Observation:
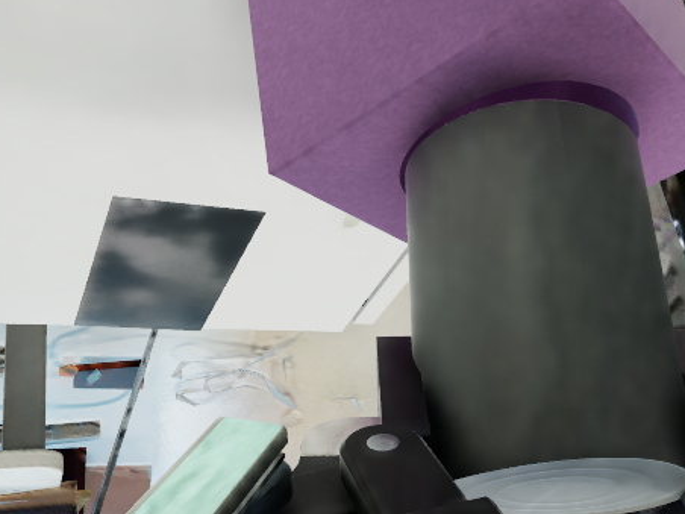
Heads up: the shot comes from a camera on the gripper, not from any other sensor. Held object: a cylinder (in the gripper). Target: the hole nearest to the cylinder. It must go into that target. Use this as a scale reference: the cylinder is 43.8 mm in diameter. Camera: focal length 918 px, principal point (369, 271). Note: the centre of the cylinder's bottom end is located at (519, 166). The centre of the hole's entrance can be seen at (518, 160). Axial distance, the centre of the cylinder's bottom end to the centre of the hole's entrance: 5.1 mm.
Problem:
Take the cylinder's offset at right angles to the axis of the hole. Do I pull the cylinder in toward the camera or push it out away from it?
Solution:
Push it out away from the camera, 5.8 mm.
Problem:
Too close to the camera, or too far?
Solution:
Too close.
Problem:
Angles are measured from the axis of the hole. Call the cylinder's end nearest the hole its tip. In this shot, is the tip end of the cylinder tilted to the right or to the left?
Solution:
It's tilted to the right.
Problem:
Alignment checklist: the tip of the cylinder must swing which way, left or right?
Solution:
left
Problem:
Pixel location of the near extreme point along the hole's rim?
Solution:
(499, 89)
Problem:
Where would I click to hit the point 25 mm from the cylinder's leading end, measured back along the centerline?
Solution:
(534, 285)
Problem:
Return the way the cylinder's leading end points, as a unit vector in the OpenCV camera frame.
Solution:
[-0.03, -0.89, 0.45]
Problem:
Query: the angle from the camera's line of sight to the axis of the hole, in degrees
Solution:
58
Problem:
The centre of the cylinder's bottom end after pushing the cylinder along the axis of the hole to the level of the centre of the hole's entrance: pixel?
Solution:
(514, 144)
